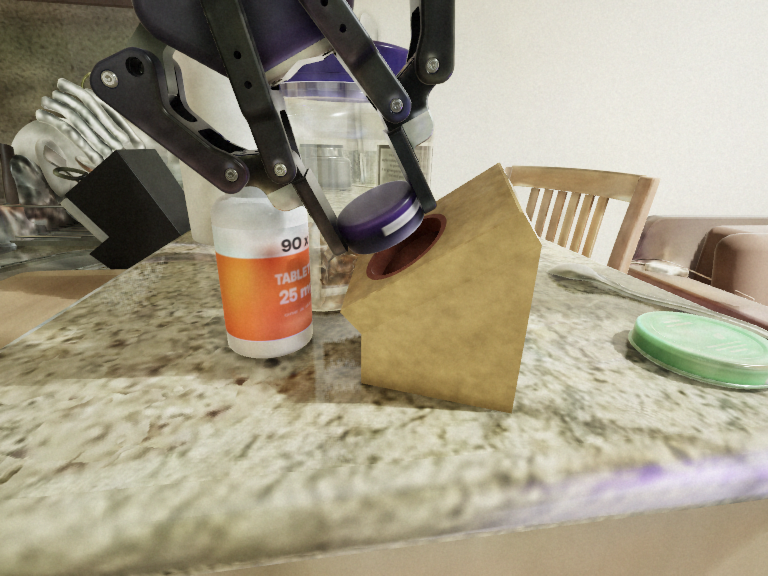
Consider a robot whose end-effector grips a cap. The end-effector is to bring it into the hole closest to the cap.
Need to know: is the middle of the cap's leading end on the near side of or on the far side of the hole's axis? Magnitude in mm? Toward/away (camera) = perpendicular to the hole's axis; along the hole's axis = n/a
Near side, 0.8 mm
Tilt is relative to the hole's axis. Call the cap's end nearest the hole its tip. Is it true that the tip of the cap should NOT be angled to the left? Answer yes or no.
yes
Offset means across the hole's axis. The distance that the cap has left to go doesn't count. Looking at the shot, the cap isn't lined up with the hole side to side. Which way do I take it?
Right
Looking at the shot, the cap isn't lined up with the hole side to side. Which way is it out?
Left
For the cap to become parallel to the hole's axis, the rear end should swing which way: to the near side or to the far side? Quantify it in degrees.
Far side, 7 deg
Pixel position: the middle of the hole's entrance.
[404, 245]
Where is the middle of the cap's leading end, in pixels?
[386, 228]
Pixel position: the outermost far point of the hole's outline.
[395, 234]
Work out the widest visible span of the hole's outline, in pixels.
85 px
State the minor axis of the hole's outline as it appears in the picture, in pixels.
31 px
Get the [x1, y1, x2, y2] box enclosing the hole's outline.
[371, 217, 441, 275]
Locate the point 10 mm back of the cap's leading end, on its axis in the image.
[377, 211]
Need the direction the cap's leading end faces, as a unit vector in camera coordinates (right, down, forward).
[0.43, 0.73, 0.53]
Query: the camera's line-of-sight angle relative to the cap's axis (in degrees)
65 deg
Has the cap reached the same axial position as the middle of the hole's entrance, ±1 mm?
No
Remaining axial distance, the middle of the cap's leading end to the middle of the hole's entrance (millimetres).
12.9 mm
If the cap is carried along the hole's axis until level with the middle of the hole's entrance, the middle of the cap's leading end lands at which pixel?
[401, 248]
